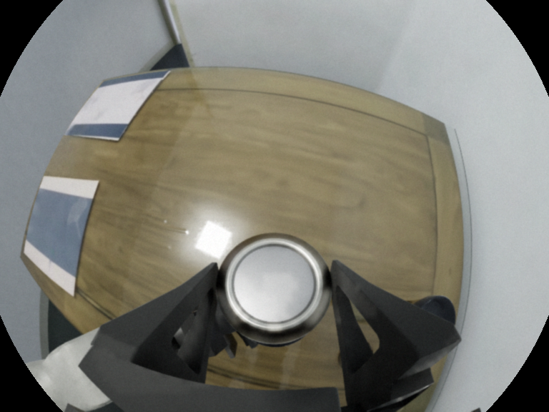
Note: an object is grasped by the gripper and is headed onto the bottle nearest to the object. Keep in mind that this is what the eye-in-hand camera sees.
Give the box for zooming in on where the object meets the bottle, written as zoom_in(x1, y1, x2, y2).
zoom_in(170, 150, 380, 360)
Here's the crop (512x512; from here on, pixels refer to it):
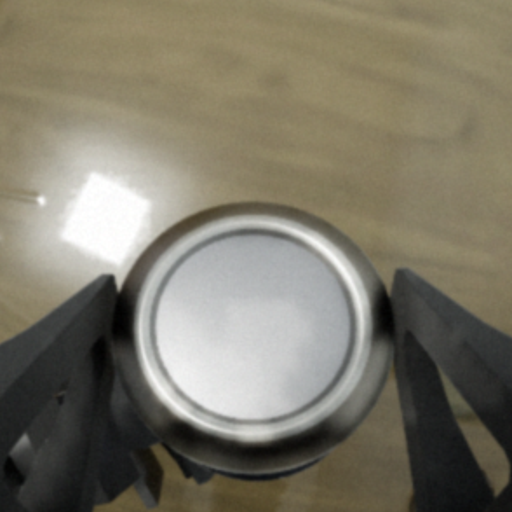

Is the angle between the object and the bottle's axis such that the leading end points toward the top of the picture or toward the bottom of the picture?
Down

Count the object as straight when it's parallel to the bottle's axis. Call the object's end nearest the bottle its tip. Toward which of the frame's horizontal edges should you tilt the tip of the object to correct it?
Toward the top edge

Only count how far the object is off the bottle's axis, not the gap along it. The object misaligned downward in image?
No

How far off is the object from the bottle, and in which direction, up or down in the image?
16.3 mm up
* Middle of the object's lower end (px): (253, 335)
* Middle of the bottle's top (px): (256, 385)
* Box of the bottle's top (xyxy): [151, 282, 361, 481]
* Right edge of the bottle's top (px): (362, 382)
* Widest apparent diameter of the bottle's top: 211 px
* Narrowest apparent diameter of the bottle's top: 198 px
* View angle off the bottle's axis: 9.9°
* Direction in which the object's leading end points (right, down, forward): [0.00, 0.58, 0.82]
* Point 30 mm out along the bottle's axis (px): (255, 408)

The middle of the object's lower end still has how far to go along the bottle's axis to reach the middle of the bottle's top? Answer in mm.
Unclear when looking along the axis: roughly 16 to 31 mm. A look from the side would settle it.
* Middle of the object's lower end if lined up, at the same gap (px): (255, 403)
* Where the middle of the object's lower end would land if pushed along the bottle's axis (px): (254, 328)
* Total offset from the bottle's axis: 16.3 mm
